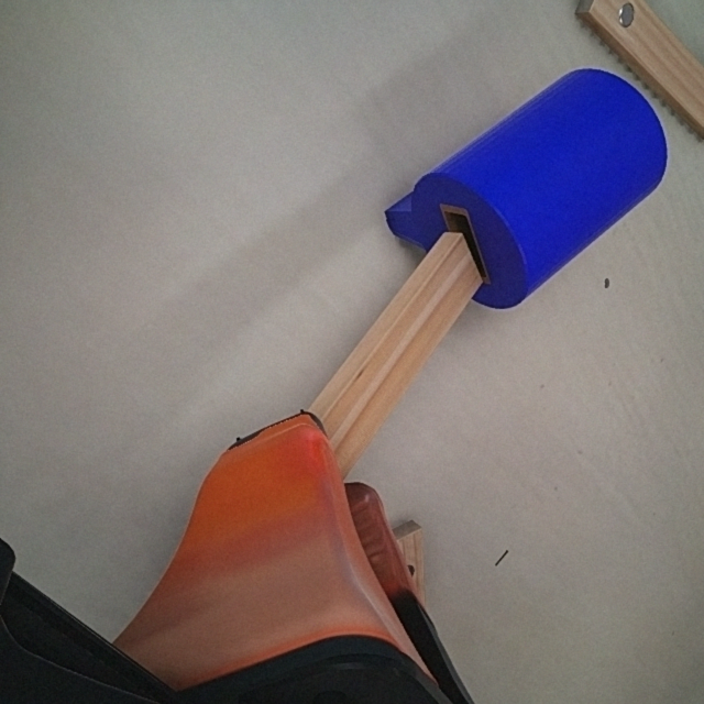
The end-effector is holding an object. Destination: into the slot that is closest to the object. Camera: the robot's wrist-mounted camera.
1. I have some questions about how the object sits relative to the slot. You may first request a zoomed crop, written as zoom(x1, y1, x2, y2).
zoom(190, 150, 520, 480)
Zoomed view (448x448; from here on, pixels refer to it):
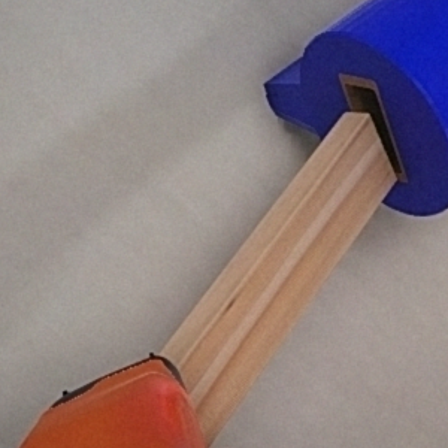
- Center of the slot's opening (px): [373, 129]
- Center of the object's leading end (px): [371, 145]
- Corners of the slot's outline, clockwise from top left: [343, 83], [374, 89], [402, 174], [372, 165]
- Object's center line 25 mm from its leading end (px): [306, 233]
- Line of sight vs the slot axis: 60°
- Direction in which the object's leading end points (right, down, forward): [0.55, -0.72, 0.43]
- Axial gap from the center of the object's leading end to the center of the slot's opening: 0.0016 m
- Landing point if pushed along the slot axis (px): [377, 141]
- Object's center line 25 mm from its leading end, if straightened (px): [279, 217]

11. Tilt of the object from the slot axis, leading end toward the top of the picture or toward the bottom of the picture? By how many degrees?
13° up

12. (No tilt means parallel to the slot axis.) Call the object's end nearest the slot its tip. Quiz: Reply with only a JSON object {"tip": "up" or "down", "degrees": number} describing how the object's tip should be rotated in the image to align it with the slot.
{"tip": "down", "degrees": 13}

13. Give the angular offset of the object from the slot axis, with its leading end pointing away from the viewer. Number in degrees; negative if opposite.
8

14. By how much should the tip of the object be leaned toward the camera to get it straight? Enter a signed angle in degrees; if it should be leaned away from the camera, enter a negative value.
8°

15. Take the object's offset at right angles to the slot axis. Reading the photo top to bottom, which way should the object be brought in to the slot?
Toward the top

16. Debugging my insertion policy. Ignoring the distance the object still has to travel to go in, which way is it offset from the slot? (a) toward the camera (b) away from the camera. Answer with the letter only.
b

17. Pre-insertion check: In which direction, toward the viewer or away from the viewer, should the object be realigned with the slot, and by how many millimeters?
Toward the viewer, 1.6 mm
